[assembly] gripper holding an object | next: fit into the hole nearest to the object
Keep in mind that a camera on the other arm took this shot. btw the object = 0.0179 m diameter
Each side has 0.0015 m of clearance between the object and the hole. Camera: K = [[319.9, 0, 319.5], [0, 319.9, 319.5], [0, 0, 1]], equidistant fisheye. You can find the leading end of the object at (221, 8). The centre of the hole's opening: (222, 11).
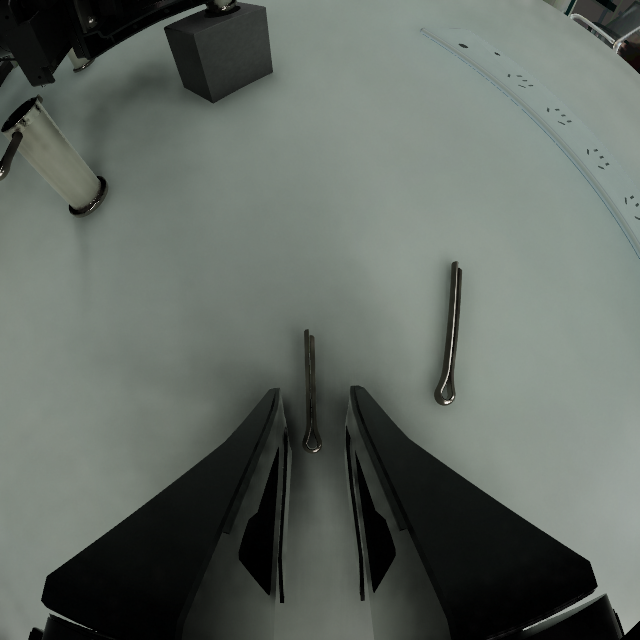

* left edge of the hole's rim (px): (203, 16)
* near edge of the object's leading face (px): (223, 13)
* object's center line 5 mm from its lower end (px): (218, 1)
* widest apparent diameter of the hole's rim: 38 px
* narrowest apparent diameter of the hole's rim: 9 px
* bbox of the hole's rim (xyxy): [203, 5, 240, 17]
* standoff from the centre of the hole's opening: 3 mm
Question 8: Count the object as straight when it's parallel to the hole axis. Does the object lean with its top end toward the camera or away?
toward
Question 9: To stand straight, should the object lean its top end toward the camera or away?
away
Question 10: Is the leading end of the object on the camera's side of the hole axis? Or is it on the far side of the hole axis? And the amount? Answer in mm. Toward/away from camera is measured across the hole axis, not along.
Unclear from this view: probably between 8 mm to the camera's side and 2 mm to the far side. A closer look or another angle would help.
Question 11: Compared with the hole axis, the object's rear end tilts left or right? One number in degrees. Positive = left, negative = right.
10.6
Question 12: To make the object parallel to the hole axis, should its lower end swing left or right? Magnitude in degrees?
10.6° left
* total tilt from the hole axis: 12.4°
